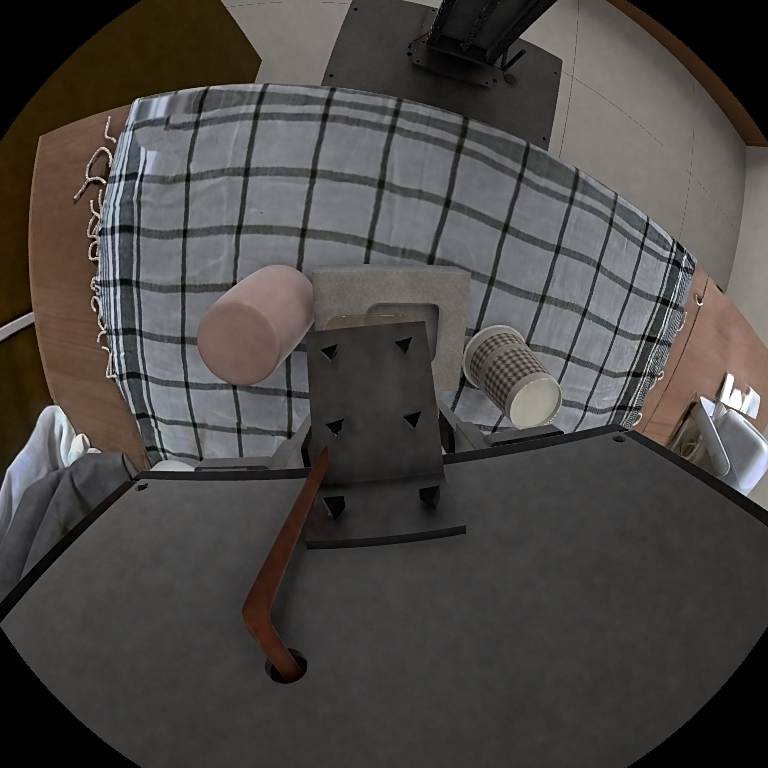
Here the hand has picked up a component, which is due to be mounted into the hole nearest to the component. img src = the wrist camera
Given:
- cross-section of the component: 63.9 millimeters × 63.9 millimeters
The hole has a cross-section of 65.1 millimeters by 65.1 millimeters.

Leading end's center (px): (370, 355)
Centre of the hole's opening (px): (404, 342)
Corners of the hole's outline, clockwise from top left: (363, 302), (446, 303), (440, 377), (364, 378)
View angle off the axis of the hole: 21°
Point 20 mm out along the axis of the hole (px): (407, 351)
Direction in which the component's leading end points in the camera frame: [-0.08, -0.54, 0.84]
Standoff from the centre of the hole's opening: 29.1 mm
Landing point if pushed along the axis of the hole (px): (369, 341)

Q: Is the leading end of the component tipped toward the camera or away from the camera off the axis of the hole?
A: Toward

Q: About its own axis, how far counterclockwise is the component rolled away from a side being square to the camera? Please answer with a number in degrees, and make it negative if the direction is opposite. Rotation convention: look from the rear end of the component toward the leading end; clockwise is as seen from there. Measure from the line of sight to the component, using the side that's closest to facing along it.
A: -3

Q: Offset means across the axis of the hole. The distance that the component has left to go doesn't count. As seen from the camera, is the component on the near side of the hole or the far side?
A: near

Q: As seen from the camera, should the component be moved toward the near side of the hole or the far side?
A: far

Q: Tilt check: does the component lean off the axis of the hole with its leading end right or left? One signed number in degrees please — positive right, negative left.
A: 0
